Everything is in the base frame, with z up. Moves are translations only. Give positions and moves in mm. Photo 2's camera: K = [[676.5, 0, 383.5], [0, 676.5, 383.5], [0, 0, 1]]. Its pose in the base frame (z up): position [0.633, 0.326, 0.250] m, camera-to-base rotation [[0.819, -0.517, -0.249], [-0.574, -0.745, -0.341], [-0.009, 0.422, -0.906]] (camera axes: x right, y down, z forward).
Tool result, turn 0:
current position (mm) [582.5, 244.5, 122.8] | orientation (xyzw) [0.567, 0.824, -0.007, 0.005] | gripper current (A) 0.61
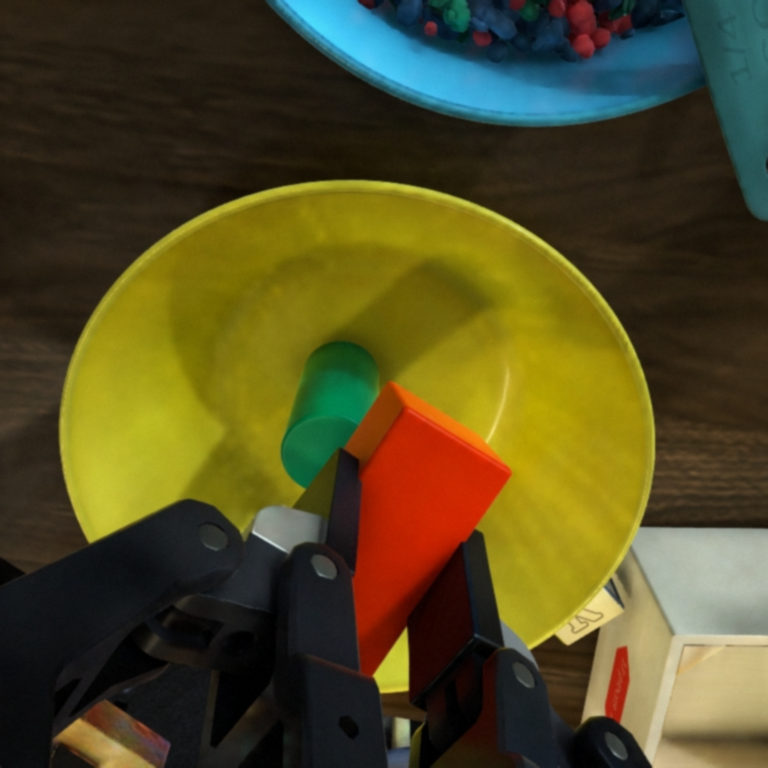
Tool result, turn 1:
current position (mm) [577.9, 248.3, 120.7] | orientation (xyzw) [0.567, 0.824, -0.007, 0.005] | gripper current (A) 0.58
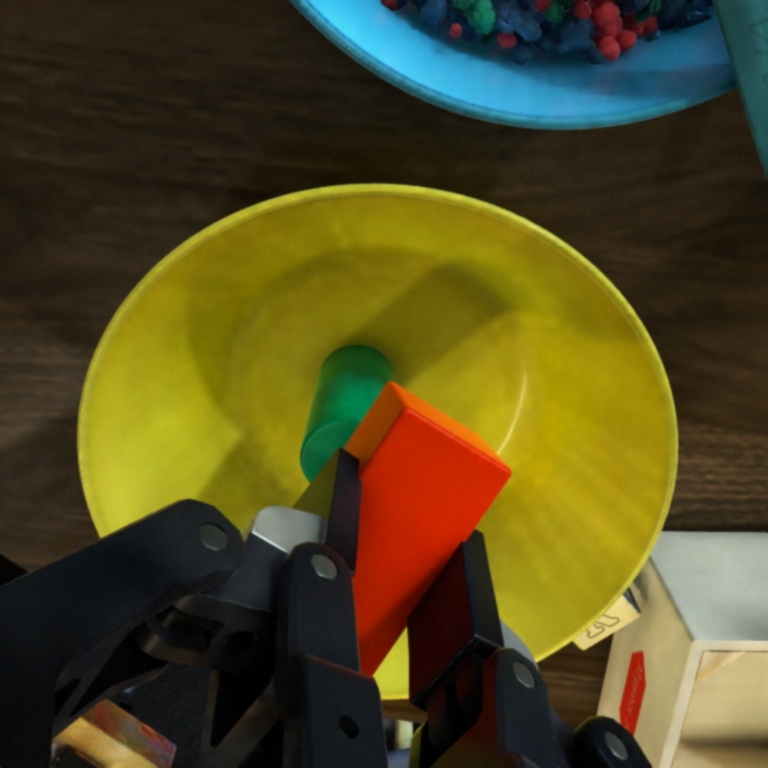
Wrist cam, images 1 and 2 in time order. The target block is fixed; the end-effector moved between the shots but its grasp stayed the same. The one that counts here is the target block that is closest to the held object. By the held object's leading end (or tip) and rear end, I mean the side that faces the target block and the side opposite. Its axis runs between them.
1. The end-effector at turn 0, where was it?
[582.5, 244.5, 122.8]

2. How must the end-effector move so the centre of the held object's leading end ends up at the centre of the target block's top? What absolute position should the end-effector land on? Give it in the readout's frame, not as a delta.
[570.3, 250.5, 96.3]
